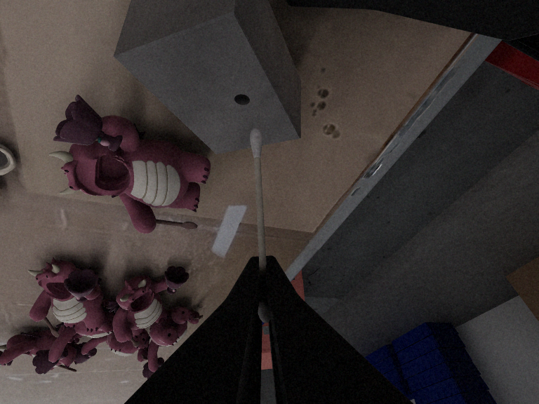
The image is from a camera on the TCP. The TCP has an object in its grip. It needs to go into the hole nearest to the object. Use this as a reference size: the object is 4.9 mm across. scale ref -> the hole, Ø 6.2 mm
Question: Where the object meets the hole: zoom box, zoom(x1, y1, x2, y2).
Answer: zoom(170, 50, 310, 190)
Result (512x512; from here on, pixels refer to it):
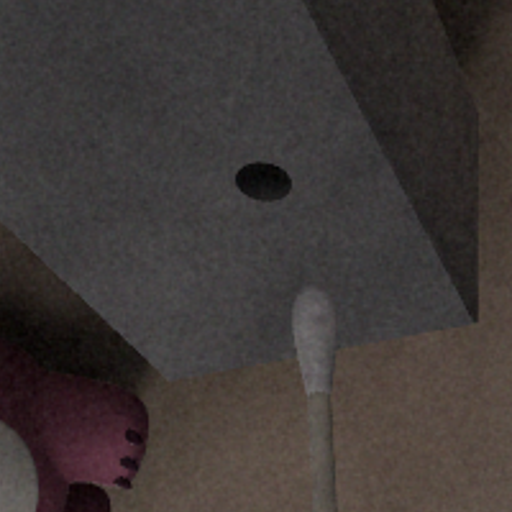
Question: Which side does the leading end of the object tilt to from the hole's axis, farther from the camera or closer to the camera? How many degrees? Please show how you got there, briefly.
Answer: If it were straight, the object would be seen about 54° from end-on
It's seen about 55° from end-on
Its back end leans 55 - 54 = 1° farther from the camera, so its leading end points closer to the camera
Answer: Closer, 1°
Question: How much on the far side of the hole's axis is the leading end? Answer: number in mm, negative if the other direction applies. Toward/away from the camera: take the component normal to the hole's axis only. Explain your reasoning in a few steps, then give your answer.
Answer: Leading end at [313, 284], hole at [263, 182]
Gap along the axis ≈ 10.2 mm
Pushed straight in, it lands at [318, 210]
Its miss has a component of 21.7 px farther from the camera
Scale that way ≈ 6.0 px/mm
Offset = 21.7 / 6.0 = 3.6 mm
Answer: 3.6
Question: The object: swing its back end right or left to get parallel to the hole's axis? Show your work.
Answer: Leading end at [313, 284]
20 mm back along its center line: [322, 448]
If it were straight, that would be at [301, 446]
The difference has a component of 20.2 px right
At about 9.68 px/mm, that's 20.2 / 9.68 = 2.1 mm
Its back end leans asin(2.1 / 20) = 6° that way, so its leading end points left
Answer: Left
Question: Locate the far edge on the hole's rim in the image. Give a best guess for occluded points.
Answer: [262, 201]
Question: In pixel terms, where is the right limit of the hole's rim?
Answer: [292, 185]
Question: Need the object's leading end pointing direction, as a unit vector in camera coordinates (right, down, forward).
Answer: [-0.06, -0.93, 0.35]
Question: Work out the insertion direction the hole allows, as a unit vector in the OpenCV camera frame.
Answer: [0.04, -0.93, 0.38]
